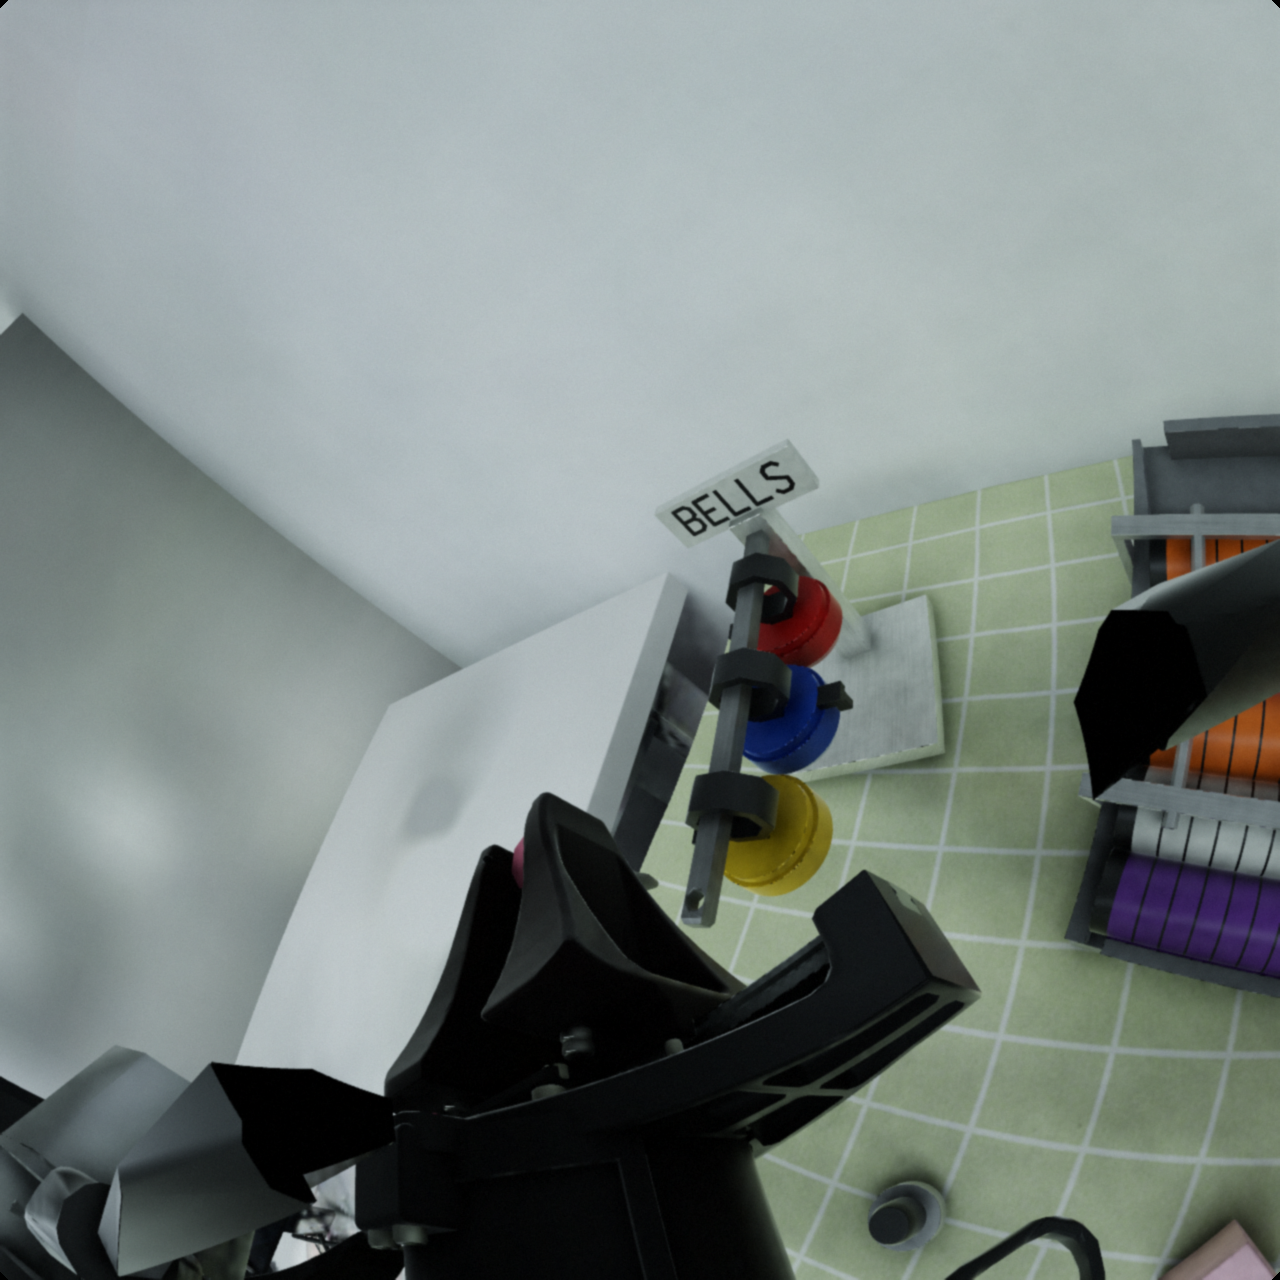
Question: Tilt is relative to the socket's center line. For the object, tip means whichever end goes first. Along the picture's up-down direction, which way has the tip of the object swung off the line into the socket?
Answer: Upward
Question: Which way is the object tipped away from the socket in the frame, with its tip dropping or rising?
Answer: rising
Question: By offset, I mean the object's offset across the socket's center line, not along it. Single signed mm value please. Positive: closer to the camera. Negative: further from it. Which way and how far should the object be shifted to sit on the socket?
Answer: 2.4
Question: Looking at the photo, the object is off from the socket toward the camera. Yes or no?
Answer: No
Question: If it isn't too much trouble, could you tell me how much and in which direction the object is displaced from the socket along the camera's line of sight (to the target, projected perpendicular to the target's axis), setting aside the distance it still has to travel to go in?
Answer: 2.4 mm away from the camera
